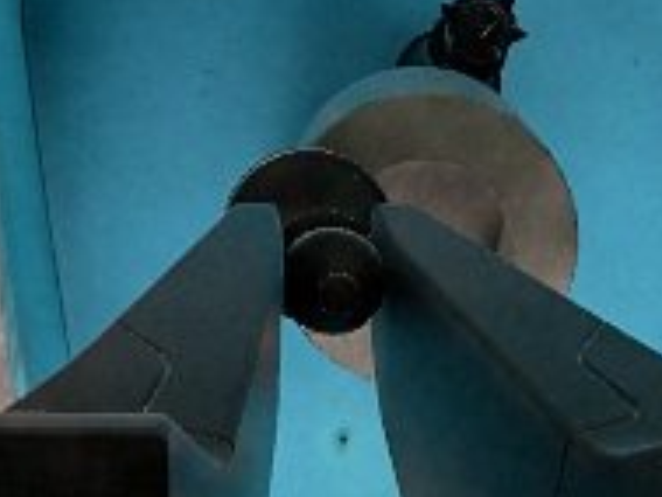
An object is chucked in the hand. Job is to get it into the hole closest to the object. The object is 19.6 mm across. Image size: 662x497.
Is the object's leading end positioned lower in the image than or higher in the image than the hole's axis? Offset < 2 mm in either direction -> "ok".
Higher

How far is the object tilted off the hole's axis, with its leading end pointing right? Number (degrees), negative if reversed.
-8.6

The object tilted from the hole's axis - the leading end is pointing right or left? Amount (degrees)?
8.6° left

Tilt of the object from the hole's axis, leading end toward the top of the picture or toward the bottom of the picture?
Down

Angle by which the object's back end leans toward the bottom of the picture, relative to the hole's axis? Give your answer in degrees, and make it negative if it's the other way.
-4.4

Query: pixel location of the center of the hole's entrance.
(426, 247)

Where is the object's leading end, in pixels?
(305, 228)

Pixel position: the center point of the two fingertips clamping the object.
(313, 254)

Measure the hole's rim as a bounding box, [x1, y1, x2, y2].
[337, 159, 514, 330]

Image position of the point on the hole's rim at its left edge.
(337, 244)

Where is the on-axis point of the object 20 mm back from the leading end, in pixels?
(323, 263)

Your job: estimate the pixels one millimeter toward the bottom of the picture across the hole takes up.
8.1

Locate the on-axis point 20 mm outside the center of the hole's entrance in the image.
(434, 299)

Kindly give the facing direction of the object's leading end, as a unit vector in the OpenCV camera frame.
[-0.03, -0.19, 0.98]

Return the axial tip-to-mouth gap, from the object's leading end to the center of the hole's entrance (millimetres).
2

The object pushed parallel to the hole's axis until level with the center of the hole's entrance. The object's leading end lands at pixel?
(306, 223)
